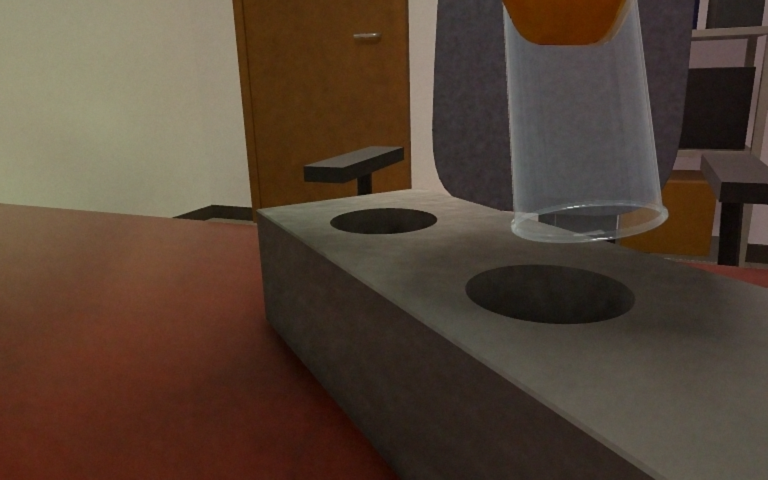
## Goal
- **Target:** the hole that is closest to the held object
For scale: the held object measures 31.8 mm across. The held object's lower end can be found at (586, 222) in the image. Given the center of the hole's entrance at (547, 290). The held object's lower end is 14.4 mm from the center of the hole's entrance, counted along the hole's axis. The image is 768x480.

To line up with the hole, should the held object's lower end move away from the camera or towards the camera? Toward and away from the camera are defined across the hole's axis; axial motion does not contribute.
Towards
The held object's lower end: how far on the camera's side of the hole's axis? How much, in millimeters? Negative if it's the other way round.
-4.6
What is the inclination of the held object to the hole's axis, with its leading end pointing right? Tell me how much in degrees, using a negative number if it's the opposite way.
8
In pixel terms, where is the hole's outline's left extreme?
(466, 283)
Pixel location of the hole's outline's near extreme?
(542, 323)
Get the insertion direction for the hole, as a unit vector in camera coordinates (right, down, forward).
[0.03, 0.96, 0.28]
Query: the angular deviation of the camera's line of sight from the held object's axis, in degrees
76°
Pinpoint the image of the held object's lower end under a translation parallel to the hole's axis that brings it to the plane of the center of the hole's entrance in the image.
(581, 285)
